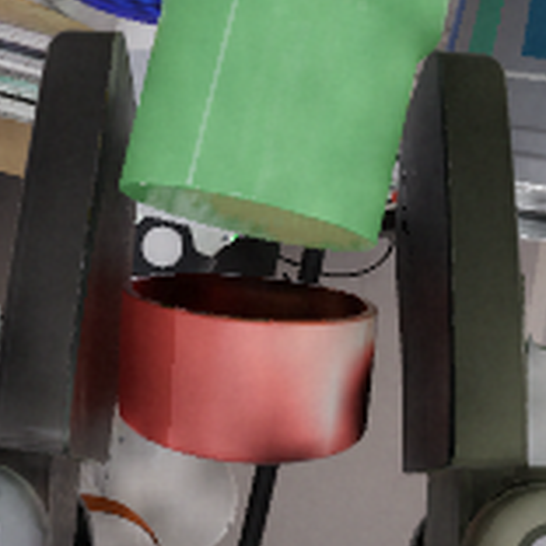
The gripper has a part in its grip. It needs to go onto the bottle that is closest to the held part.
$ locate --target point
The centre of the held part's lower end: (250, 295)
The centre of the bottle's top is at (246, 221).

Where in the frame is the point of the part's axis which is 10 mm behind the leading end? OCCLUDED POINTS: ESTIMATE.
(241, 395)
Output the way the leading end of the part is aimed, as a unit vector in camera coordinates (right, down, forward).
[0.09, -1.00, -0.04]
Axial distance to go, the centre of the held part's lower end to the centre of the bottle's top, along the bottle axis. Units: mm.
5 mm
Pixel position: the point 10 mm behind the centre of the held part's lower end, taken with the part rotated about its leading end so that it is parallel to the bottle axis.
(228, 397)
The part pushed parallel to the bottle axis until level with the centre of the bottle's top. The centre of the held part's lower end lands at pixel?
(261, 243)
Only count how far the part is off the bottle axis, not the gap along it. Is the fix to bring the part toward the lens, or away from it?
Toward the lens, 14 mm.
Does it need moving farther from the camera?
No.
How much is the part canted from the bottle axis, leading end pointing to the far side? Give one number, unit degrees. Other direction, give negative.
-13
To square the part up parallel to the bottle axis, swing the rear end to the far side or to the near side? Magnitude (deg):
13 degrees to the near side
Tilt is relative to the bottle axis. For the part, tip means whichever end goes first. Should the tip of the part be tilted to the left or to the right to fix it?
The tip should be tilted to the right.
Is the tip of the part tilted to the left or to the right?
The tip is tilted to the left.
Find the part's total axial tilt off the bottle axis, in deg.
15
